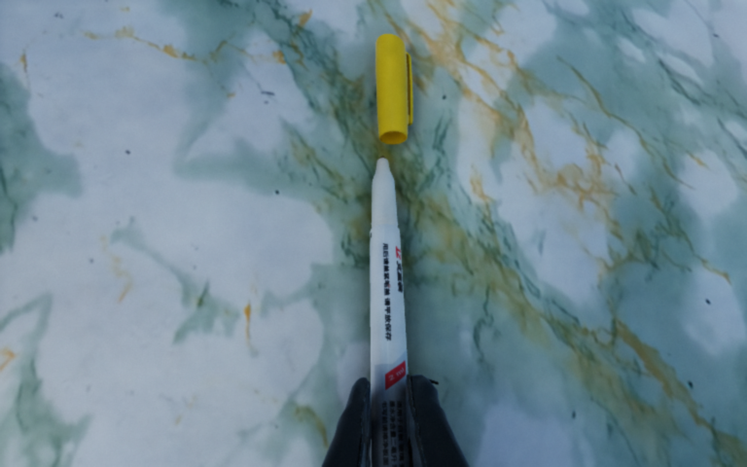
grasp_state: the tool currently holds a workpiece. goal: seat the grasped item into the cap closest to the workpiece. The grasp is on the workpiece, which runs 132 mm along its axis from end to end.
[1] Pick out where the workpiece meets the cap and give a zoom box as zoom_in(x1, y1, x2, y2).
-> zoom_in(320, 110, 450, 240)
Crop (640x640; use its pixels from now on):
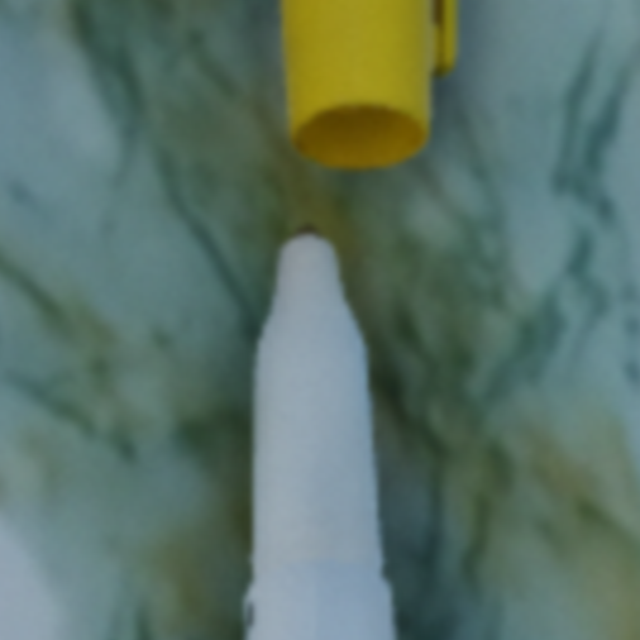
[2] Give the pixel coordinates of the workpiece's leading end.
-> [306, 227]
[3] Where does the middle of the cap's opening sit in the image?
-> [360, 138]
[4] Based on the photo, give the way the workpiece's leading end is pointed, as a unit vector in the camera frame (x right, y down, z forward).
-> [-0.01, -0.87, 0.49]
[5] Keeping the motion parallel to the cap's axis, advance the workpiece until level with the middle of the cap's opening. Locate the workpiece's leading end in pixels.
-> [305, 163]
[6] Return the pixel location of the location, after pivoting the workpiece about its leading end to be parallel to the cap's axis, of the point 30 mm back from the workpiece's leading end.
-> [314, 603]
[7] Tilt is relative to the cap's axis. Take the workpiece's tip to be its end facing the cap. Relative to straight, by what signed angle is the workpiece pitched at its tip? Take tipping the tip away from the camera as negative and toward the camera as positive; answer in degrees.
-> -15°
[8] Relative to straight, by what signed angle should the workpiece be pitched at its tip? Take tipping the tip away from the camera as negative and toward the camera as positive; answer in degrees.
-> +15°
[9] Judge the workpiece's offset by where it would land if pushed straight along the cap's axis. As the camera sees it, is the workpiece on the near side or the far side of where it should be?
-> the far side
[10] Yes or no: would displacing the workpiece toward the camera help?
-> Yes
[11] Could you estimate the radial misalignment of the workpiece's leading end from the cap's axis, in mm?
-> 6 mm
